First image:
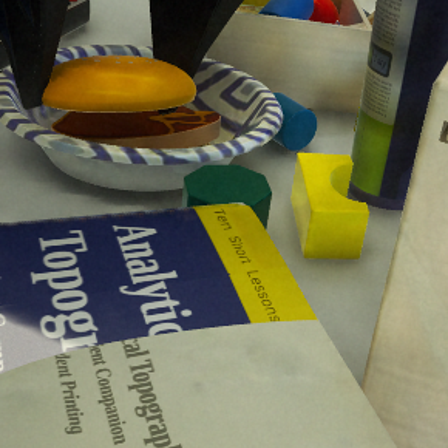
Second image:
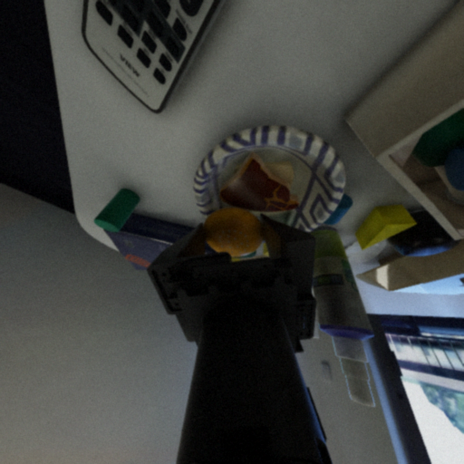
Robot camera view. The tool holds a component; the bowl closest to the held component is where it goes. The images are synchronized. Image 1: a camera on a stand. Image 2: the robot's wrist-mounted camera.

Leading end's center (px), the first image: (118, 101)
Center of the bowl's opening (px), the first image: (143, 92)
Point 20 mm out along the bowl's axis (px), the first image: (144, 57)
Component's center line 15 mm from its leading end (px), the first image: (115, 70)
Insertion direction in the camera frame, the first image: [-0.19, 0.82, 0.53]
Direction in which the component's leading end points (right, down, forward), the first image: [-0.04, 0.94, 0.35]
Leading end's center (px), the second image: (233, 231)
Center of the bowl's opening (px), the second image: (260, 208)
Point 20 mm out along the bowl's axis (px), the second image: (260, 222)
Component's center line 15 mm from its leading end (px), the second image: (232, 239)
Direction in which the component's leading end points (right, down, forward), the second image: [0.10, -0.64, 0.76]
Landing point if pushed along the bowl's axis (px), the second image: (234, 223)
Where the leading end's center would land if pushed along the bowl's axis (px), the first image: (118, 124)
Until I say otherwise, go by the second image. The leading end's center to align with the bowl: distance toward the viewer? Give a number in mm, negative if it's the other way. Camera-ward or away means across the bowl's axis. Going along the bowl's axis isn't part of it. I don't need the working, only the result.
+32.1
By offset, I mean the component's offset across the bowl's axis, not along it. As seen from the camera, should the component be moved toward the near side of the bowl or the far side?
near
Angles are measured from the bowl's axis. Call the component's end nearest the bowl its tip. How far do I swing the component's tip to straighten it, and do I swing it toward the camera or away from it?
15°, toward the camera
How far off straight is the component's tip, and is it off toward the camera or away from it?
15°, away from the camera
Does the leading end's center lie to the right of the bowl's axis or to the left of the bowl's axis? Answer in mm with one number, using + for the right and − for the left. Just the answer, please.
-29.0
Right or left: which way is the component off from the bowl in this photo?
It's off to the left.
